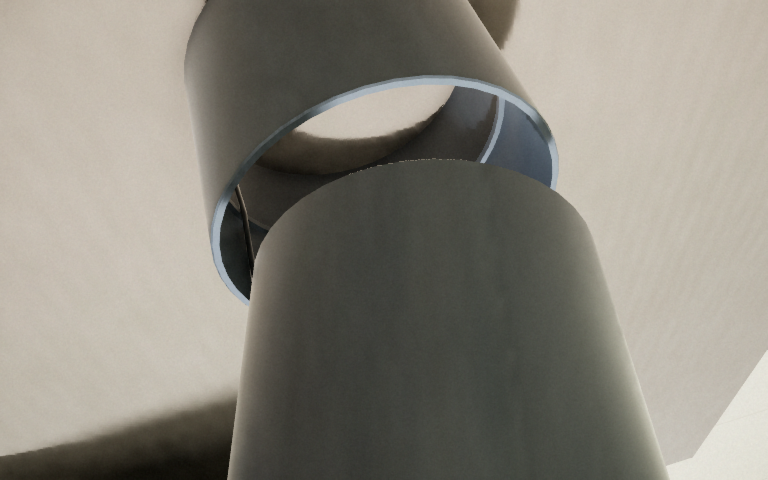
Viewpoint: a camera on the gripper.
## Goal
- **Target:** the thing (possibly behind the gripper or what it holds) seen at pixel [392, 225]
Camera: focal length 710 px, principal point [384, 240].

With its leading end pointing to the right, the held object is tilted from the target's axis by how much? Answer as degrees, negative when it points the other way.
12.7
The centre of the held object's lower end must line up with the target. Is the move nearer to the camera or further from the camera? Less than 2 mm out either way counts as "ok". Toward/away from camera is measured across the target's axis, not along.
Further
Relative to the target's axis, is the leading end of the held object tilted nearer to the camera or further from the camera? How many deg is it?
Further, 6.7°
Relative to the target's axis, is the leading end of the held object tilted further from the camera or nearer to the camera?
Further
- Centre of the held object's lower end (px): [425, 284]
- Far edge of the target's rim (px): [426, 309]
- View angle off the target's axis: 51.0°
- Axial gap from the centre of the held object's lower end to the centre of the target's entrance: 30.4 mm
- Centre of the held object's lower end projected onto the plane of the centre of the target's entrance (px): [385, 183]
